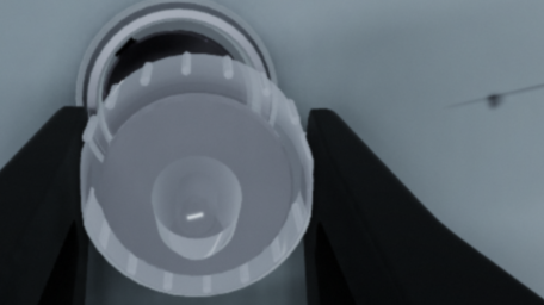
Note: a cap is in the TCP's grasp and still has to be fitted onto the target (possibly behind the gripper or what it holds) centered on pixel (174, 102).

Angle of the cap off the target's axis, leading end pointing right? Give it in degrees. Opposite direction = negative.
3
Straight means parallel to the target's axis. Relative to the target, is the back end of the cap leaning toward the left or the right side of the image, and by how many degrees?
Toward the left side, 3 degrees
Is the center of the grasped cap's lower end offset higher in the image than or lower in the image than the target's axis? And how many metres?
Lower, 0.008 m
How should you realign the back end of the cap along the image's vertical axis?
Tilt it up
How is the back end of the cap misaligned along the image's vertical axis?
Tilted down
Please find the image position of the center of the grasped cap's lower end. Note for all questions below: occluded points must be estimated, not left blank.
(197, 160)
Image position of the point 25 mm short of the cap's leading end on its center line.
(196, 241)
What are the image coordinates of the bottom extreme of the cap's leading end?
(197, 263)
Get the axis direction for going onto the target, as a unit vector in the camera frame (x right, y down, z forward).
[-0.11, -0.12, 0.99]
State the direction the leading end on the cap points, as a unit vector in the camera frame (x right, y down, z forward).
[-0.05, -0.30, 0.95]
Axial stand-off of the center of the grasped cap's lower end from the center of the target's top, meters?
Unclear when looking along the axis: about 0.000 to 0.009 m. A look from the side would settle it.
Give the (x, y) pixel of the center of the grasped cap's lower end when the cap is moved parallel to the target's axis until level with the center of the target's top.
(195, 156)
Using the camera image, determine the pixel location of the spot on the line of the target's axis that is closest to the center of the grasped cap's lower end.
(175, 105)
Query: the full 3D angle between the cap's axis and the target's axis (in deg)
11°
